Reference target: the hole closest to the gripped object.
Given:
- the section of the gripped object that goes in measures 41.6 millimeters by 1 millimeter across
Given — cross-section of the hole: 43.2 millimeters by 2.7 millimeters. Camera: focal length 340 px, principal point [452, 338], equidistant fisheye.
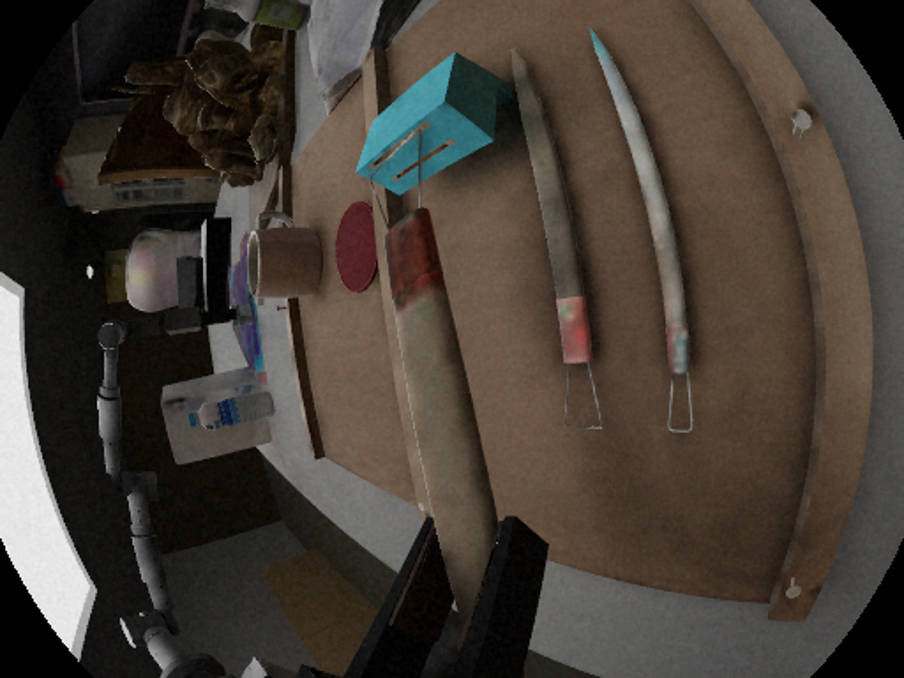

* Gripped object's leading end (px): [393, 152]
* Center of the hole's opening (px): [396, 147]
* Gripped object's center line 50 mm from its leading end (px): [406, 227]
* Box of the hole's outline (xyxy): [374, 127, 422, 164]
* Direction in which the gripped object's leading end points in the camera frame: [-0.21, -0.94, 0.27]
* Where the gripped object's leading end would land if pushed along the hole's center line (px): [395, 143]
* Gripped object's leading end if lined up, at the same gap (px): [393, 156]
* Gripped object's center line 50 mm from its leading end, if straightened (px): [372, 235]
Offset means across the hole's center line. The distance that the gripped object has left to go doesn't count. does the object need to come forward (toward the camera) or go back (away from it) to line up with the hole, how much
back, 3 mm
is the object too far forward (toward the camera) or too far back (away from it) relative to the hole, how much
too far forward, 3 mm
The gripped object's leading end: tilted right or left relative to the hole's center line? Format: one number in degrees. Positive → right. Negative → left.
-16
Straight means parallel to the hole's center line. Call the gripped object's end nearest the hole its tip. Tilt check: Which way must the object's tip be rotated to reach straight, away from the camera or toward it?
The tip must be rotated 11° toward the camera.
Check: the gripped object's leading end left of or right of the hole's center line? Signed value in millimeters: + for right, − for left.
-1
